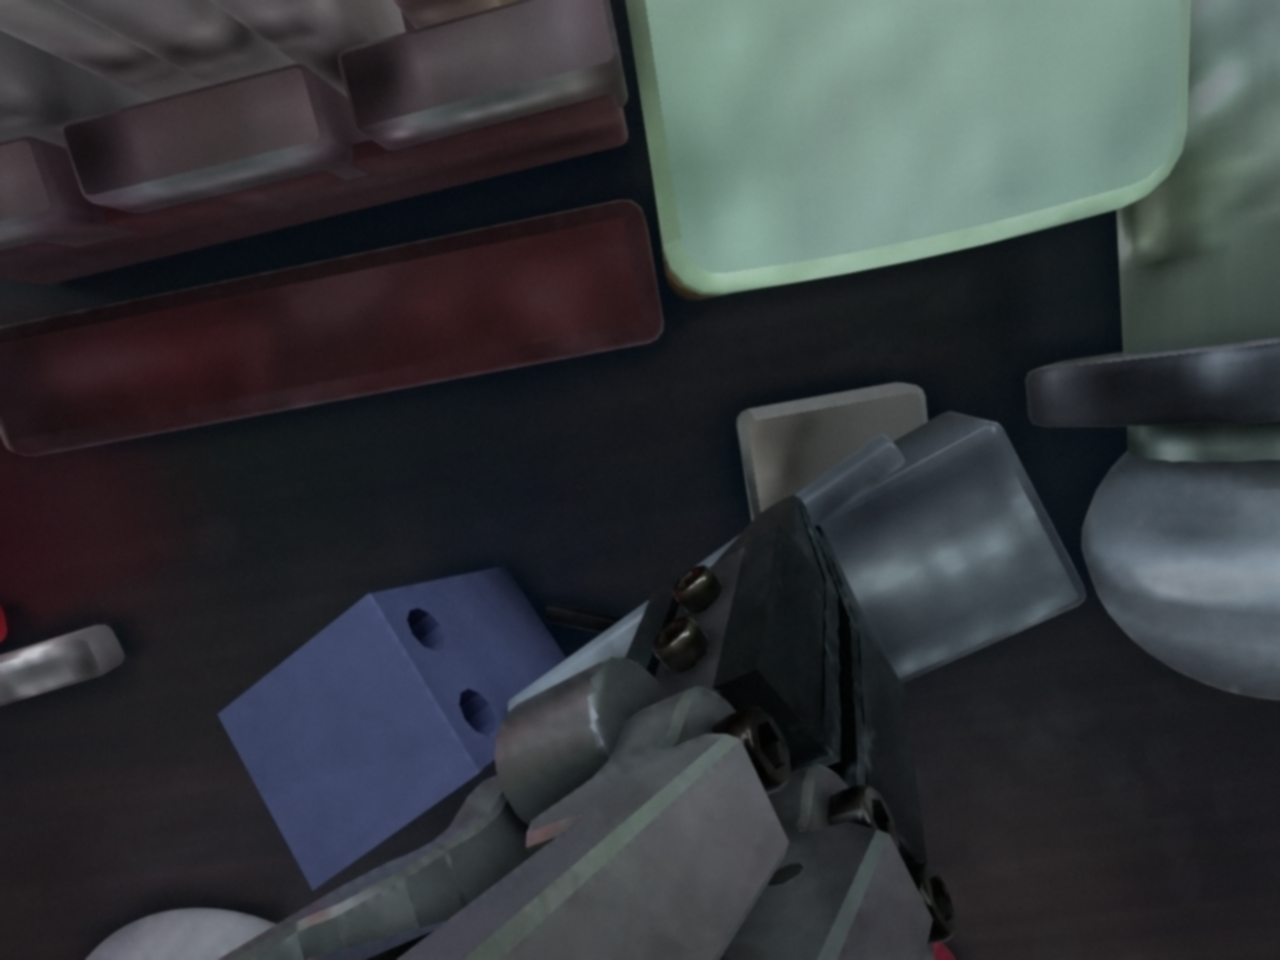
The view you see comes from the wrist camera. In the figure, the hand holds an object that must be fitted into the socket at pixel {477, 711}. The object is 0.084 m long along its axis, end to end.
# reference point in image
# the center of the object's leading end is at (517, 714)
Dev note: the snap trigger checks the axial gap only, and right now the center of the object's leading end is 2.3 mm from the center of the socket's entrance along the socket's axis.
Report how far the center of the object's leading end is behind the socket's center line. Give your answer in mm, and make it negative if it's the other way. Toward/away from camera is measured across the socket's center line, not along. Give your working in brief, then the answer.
Leading end at (517, 714), socket at (477, 711)
Gap along the axis ≈ 2.3 mm
Pushed straight in, it lands at (508, 721)
Its miss has a component of 21.0 px away from the viewer
Scale that way ≈ 2.95 px/mm
Offset = 21.0 / 2.95 = 7.1 mm
Answer: 7.1
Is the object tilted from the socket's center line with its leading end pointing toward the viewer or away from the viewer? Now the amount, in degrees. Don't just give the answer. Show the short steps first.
If it were straight, the object would be seen about 61° from end-on
It's seen about 60° from end-on
Its back end leans 61 - 60 = 1° toward the viewer, so its leading end points away from the viewer
Answer: away, 1°
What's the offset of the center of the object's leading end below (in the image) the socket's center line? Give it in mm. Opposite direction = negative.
4.8
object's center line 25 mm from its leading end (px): (619, 642)
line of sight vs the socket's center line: 58°
